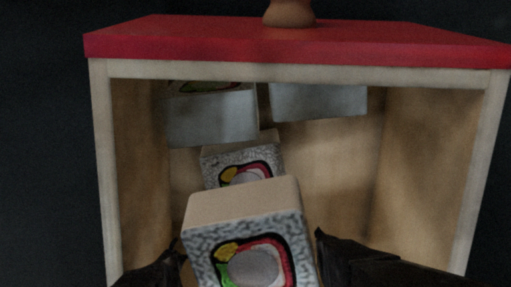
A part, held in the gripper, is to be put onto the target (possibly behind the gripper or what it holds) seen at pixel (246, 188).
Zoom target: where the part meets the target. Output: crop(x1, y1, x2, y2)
crop(120, 37, 370, 287)
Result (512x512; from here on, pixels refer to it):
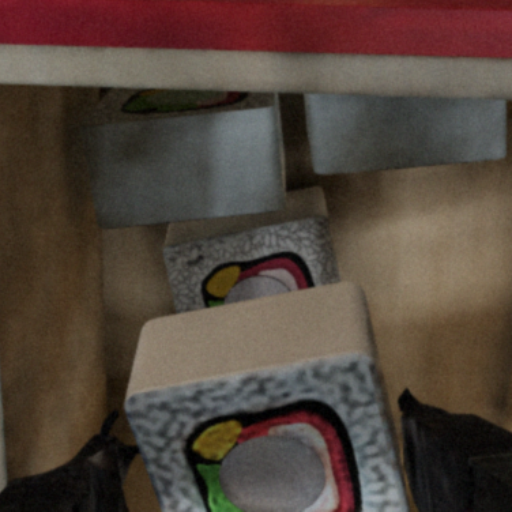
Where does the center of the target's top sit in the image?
(260, 310)
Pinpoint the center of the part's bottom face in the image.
(273, 385)
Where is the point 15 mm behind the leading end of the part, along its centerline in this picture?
(273, 445)
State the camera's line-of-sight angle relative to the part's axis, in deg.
38
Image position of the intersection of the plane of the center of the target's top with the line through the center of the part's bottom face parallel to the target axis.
(272, 283)
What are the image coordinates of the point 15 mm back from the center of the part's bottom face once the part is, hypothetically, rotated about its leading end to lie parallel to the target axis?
(274, 434)
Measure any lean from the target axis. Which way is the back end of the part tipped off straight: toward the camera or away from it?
The back end is tipped away from the camera.
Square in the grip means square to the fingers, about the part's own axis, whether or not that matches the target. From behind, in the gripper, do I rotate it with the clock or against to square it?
with
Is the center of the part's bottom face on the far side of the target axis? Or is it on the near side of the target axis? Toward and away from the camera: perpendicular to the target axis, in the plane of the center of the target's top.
Near side
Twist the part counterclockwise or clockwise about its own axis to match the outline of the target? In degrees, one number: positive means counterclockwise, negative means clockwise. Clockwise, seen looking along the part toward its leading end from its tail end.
-1
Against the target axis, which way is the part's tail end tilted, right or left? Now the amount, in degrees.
0°
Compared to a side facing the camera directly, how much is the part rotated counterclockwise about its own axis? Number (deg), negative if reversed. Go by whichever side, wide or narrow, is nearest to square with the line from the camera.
13
